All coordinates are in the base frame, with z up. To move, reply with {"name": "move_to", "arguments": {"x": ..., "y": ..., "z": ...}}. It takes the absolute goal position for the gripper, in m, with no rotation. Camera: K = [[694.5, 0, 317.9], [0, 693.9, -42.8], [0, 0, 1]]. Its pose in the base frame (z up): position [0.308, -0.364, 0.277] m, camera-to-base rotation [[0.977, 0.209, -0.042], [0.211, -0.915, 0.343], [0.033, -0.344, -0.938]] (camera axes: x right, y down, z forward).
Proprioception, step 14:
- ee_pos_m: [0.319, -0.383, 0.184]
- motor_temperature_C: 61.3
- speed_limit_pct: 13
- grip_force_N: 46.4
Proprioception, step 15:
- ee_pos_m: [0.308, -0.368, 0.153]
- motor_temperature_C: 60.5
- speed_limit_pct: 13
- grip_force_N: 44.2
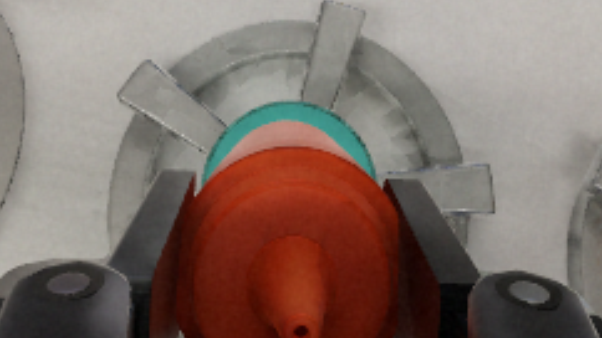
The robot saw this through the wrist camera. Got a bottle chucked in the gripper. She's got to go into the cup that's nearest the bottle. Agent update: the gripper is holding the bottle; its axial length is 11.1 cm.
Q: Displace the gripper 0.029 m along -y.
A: {"name": "move_to", "arguments": {"x": 0.308, "y": -0.397, "z": 0.153}}
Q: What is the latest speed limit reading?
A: 13%
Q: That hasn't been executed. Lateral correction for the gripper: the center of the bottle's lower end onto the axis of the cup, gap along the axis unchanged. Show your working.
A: Now at [0.308, -0.368, 0.153]
Move by [0.001, 0.000, 0.000]
x: 0.308 + 0.001 = 0.309
y: -0.368 + 0.000 = -0.368
z: 0.153 + 0.000 = 0.153
Final answer: {"name": "move_to", "arguments": {"x": 0.309, "y": -0.368, "z": 0.153}}
